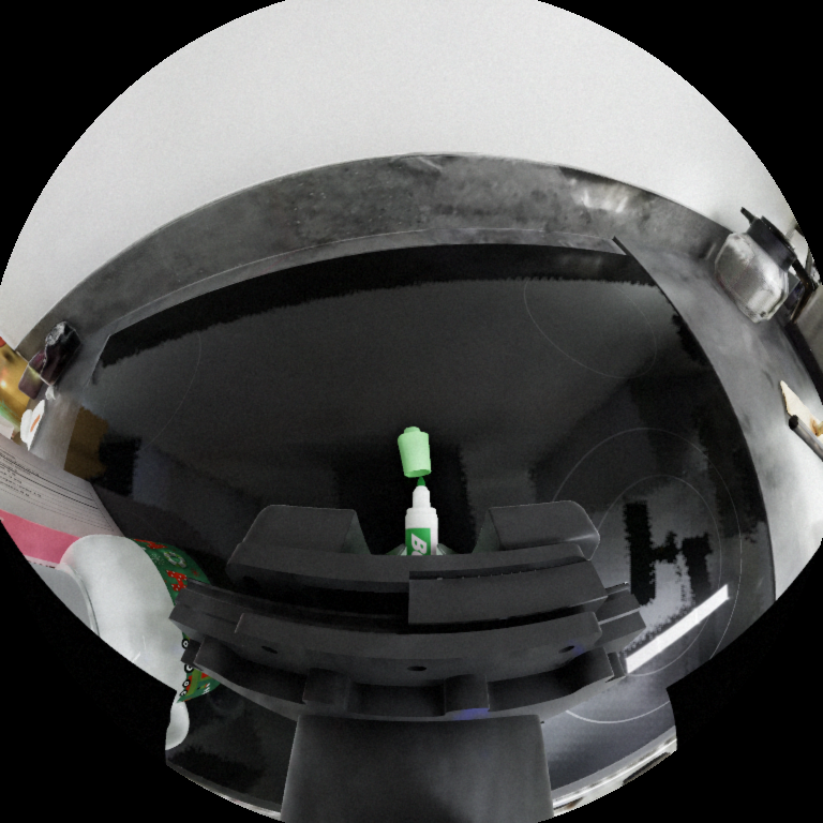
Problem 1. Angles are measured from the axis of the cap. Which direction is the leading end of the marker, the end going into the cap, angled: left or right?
right
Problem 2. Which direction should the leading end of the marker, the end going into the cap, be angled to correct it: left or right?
left
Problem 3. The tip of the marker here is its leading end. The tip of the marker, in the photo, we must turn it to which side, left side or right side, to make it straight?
left
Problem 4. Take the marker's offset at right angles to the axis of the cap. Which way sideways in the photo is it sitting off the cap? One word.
right
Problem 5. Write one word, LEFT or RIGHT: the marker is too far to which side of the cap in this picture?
RIGHT
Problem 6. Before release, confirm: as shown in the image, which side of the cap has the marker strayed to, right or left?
Right
